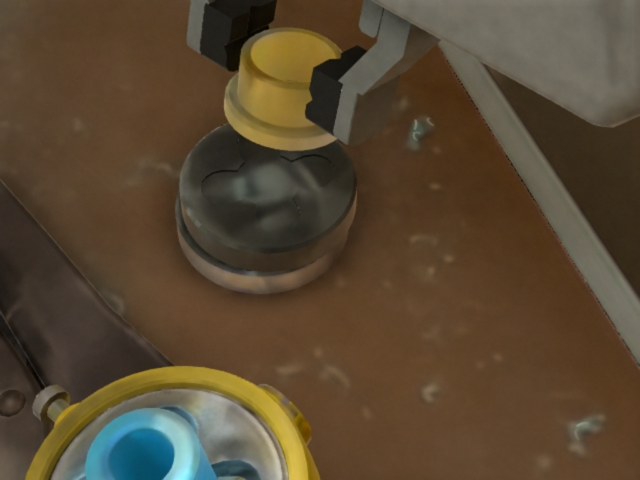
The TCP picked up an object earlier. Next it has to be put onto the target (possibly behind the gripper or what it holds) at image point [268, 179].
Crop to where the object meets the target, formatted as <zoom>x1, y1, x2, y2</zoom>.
<zoom>100, 0, 470, 370</zoom>
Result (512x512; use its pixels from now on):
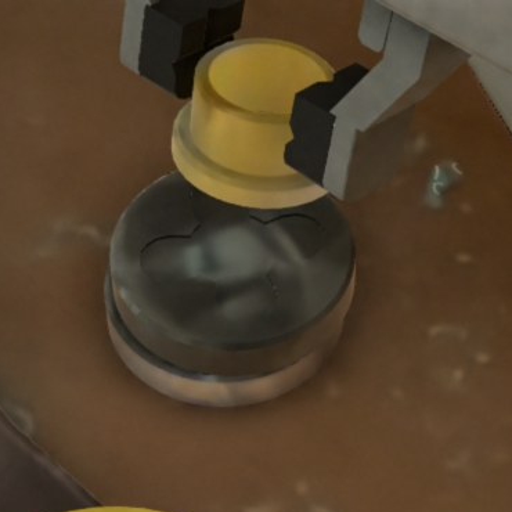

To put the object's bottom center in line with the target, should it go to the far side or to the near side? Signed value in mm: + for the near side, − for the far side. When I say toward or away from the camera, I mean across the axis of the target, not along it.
3

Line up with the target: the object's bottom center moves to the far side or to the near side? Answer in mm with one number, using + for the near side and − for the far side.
3

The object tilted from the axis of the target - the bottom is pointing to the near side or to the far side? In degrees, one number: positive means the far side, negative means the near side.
-11

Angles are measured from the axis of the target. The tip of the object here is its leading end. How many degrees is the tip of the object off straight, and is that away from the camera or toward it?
11°, toward the camera

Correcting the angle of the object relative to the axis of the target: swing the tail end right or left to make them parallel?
Left

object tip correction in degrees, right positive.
6

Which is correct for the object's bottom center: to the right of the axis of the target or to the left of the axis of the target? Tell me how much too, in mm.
6 mm right

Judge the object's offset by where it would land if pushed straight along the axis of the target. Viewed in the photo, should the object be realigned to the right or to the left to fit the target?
Left

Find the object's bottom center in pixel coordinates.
[258, 153]

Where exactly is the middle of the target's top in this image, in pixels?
[232, 248]

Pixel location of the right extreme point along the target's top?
[356, 245]

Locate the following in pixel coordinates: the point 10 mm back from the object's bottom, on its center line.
[263, 111]

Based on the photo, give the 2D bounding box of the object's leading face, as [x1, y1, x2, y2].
[171, 101, 345, 208]

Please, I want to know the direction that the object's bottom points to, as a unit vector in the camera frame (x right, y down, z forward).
[-0.11, 0.73, 0.67]

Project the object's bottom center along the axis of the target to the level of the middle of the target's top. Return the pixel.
[260, 234]

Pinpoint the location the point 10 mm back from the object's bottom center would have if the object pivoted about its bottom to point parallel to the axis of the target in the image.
[258, 117]
